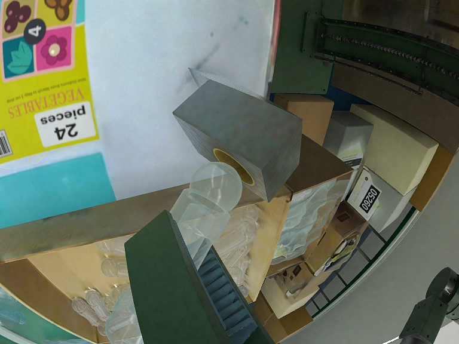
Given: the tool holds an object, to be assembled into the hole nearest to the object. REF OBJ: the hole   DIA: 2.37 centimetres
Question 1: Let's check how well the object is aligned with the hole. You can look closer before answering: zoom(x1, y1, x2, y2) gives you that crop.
zoom(120, 110, 290, 280)
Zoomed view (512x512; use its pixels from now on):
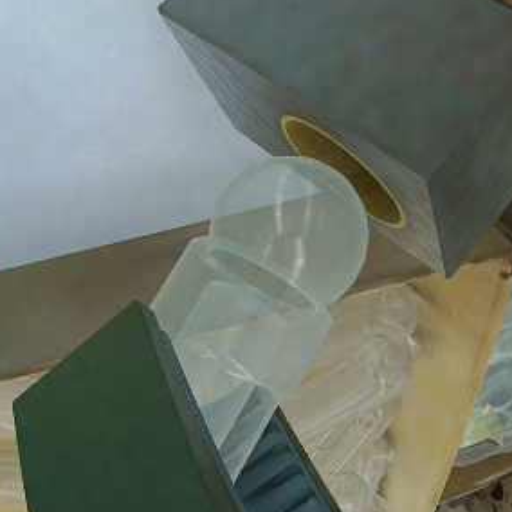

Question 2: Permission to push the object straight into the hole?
Not yet. Swing the object's tail end 10.6° left and 10.4° farther from the camera, pivoting on its leading end. Shift the object 1.9 mm right and 3.1 mm farther from the camera. Then push it straight in.

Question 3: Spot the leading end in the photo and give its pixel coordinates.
(326, 172)

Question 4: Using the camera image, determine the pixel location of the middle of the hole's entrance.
(341, 173)

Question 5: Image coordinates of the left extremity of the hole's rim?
(285, 123)

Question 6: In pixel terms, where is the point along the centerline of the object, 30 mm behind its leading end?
(226, 343)

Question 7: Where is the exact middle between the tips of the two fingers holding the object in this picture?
(152, 405)

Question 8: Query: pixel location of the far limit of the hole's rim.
(330, 185)

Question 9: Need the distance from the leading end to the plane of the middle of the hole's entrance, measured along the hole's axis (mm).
2.2 mm

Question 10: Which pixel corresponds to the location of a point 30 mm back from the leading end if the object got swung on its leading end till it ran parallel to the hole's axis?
(193, 320)

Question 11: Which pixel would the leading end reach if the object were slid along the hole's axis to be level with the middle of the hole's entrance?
(335, 162)
